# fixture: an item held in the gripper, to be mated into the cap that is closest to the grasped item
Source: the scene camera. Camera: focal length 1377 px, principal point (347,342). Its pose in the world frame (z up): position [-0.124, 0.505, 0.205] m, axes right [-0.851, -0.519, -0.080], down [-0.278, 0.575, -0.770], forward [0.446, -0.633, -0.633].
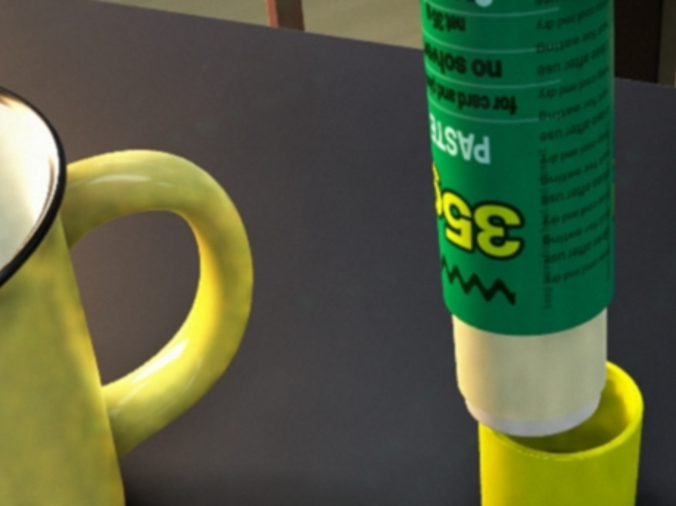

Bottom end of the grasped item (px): (532,398)
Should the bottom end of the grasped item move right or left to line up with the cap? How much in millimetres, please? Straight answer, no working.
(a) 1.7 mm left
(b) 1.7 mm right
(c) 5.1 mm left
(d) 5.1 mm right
d
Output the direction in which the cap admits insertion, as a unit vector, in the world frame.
[0.00, 0.00, -1.00]
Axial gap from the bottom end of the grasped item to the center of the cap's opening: 3.7 mm
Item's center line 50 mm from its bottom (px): (522,153)
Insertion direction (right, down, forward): [0.08, 0.77, 0.63]
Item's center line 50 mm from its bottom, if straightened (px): (534,169)
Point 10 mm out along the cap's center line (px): (560,361)
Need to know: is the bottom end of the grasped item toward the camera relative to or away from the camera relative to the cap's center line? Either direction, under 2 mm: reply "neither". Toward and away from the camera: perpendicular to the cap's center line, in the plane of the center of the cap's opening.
Toward
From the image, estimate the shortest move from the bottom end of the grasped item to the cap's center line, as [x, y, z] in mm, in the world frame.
[-3.3, -5.0, 0.0]
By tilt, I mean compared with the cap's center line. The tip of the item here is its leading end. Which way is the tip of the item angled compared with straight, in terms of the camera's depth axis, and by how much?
Toward the camera, 6°
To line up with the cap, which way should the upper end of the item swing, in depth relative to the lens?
Toward the lens
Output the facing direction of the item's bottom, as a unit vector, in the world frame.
[-0.08, 0.08, -0.99]
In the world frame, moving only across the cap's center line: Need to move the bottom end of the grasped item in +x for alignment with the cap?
No
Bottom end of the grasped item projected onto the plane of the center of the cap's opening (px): (532,412)
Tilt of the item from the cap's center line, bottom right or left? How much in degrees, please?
Right, 2°
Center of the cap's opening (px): (559,402)
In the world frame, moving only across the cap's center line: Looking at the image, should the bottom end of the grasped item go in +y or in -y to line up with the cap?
-y
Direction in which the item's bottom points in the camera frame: [0.11, 0.83, 0.54]
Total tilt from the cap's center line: 6°
